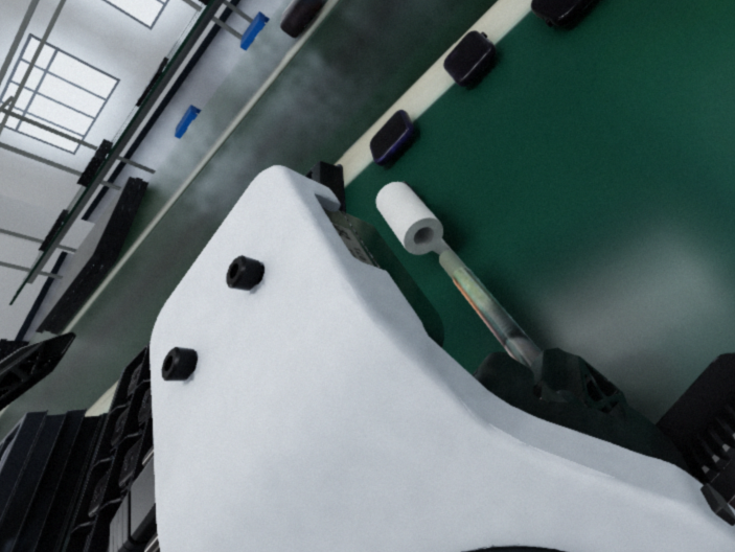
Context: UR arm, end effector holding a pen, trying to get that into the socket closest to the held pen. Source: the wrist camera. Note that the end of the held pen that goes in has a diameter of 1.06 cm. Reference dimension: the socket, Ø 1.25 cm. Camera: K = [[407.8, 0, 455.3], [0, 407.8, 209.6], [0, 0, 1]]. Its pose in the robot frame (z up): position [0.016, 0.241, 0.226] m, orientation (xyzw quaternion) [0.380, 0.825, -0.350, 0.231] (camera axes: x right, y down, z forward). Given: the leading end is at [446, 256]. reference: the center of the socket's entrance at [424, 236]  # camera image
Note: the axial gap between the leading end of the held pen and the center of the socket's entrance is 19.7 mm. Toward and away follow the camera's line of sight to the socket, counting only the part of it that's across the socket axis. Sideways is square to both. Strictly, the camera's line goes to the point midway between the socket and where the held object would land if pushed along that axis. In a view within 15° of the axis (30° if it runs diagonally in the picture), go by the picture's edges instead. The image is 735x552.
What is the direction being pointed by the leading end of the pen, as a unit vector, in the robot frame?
[0.00, -1.00, 0.00]
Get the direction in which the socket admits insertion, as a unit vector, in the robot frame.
[0.00, -1.00, 0.00]
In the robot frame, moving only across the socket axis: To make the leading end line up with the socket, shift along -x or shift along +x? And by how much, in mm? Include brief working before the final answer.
Move right ≈ -2.6 mm, along [-0.95, 0.00, -0.31]
Move to the far side ≈ -4.0 mm, along [0.31, 0.00, -0.95]
x: -2.6 × -0.95 + -4.0 × 0.31 = 1.2 mm
=> +x, 1.2 mm
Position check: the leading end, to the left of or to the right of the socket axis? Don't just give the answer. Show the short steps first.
Leading end at [446, 256], socket at [424, 236]
Gap along the axis ≈ 19.7 mm
Pushed straight in, it lands at [430, 237]
Its miss has a component of 4.6 px right
Scale that way ≈ 1.75 px/mm
Offset = 4.6 / 1.75 = 2.6 mm
=> right
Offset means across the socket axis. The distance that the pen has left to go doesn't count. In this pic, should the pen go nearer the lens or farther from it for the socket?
Nearer
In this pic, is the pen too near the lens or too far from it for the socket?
Too far
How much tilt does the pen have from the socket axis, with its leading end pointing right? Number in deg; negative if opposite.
0
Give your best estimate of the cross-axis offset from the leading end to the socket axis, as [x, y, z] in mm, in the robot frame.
[1.3, 0.0, 4.6]
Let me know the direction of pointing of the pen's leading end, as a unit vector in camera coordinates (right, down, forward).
[-0.47, -0.47, 0.75]
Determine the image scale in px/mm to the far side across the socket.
1.3
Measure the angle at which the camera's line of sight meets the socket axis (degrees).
41°
